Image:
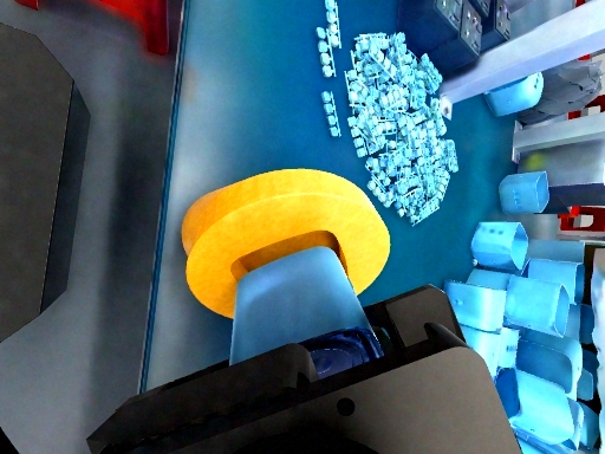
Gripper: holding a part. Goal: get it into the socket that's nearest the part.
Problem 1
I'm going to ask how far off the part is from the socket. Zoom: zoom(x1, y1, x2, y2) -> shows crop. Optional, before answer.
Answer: zoom(130, 180, 380, 430)
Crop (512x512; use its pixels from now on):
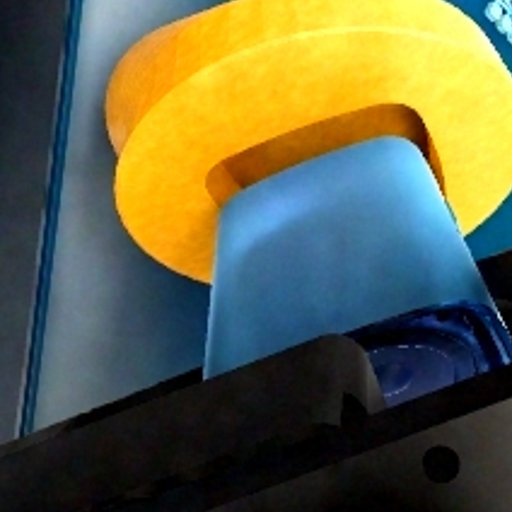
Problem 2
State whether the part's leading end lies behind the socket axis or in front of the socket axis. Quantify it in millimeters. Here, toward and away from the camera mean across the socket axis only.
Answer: 9.9 mm behind
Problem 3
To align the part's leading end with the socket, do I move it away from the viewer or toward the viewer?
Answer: toward
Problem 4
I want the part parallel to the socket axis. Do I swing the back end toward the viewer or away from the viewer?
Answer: away
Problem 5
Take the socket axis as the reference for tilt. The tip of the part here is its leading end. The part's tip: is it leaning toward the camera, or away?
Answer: away
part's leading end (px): [344, 235]
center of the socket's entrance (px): [336, 194]
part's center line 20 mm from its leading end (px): [353, 280]
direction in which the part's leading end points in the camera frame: [-0.16, -0.49, 0.86]
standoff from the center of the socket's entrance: 10.9 mm
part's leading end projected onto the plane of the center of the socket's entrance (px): [338, 209]
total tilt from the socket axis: 14°
